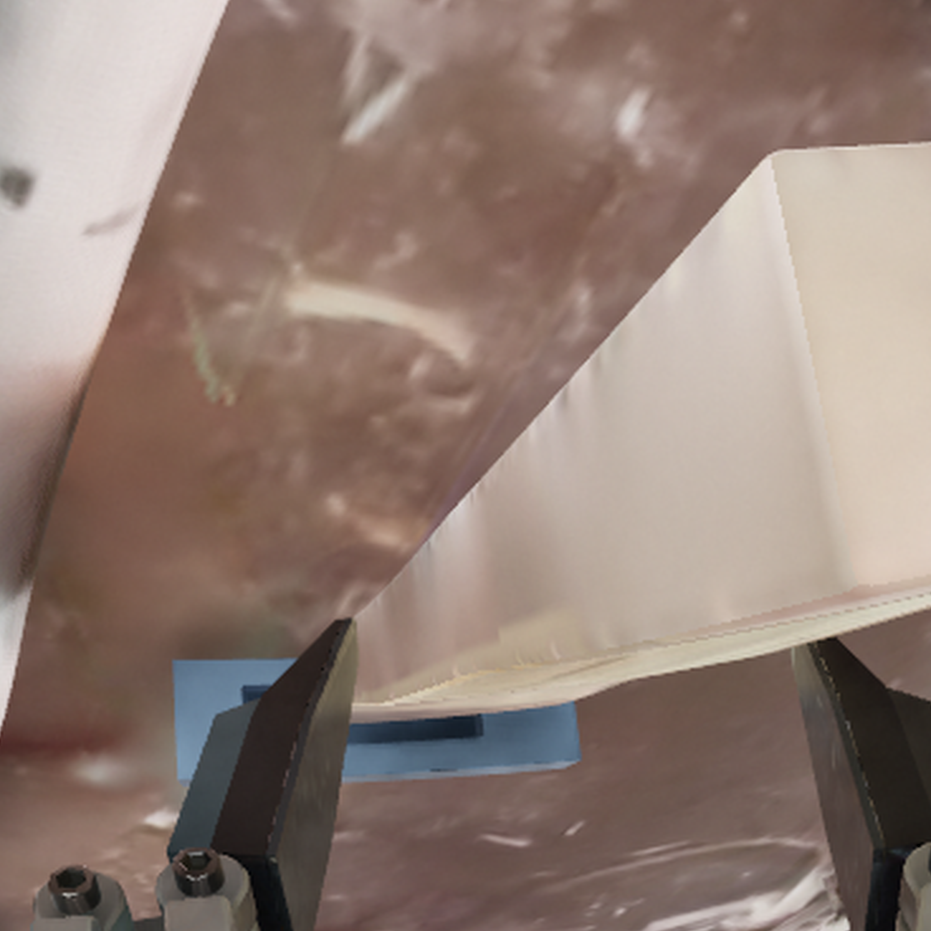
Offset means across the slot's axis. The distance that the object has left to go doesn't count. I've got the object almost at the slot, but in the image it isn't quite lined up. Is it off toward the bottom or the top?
top
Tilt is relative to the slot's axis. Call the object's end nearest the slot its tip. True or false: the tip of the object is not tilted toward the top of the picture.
False
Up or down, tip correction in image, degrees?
Down 6°
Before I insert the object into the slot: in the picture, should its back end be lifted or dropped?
Lifted
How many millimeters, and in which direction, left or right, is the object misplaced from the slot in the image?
18 mm, right
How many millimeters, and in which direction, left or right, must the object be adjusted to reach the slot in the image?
18 mm, left
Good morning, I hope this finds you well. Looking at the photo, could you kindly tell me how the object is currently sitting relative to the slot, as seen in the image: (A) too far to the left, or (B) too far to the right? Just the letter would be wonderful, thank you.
B
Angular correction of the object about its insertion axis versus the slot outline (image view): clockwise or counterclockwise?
clockwise
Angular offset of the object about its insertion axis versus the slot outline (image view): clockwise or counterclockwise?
counterclockwise
